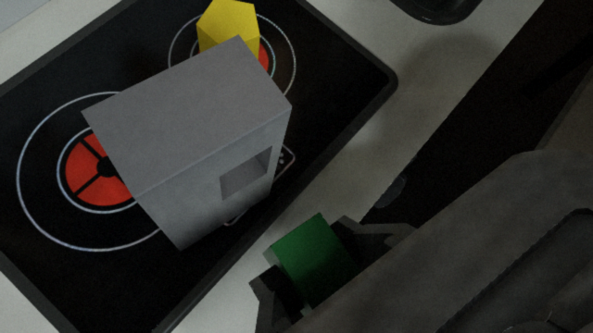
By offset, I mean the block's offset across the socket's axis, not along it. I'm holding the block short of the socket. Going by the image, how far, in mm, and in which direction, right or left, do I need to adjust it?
1 mm, left

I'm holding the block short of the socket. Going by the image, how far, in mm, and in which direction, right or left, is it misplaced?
1 mm, right

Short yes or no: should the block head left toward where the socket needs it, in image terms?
Yes

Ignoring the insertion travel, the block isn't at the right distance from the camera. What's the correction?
Bring it closer to the camera.

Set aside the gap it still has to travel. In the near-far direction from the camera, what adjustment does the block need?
Move it nearer the camera.

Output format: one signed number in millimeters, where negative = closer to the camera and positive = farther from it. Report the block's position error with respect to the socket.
5

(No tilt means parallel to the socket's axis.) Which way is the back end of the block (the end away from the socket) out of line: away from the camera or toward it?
Away from the camera

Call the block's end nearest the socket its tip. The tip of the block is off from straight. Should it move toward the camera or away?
away
